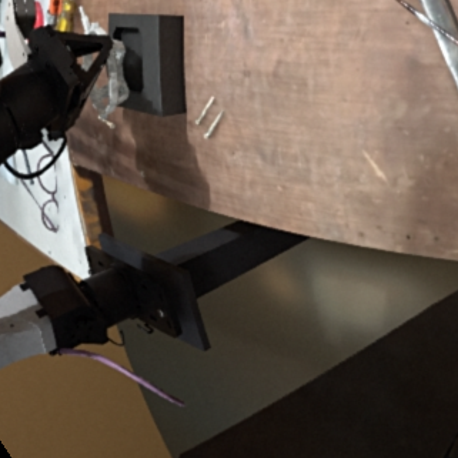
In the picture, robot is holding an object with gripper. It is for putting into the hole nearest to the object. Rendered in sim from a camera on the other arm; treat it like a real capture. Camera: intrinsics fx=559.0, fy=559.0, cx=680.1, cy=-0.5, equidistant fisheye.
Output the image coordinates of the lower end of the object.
(117, 68)
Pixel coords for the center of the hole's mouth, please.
(127, 60)
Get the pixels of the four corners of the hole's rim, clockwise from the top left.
(112, 26), (142, 28), (144, 95), (114, 89)
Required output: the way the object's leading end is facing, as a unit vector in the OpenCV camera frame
[0.15, -0.03, 0.99]
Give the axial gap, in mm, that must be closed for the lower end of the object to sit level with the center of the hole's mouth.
7.6 mm
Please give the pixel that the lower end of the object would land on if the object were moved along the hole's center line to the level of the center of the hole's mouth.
(122, 68)
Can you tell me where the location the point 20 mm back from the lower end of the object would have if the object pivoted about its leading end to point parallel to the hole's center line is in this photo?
(103, 69)
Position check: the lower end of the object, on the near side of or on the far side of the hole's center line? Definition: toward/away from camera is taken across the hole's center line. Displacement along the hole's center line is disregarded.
Far side
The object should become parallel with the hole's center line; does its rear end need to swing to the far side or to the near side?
Near side
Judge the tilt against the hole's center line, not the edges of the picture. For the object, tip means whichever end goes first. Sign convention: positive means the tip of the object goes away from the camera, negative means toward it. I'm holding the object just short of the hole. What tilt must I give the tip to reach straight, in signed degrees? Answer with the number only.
7.8
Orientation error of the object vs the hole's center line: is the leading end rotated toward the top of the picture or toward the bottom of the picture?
Up
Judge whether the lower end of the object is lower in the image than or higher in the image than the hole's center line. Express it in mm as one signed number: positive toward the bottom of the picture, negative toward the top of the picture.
8.3
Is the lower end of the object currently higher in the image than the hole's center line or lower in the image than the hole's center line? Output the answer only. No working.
Lower
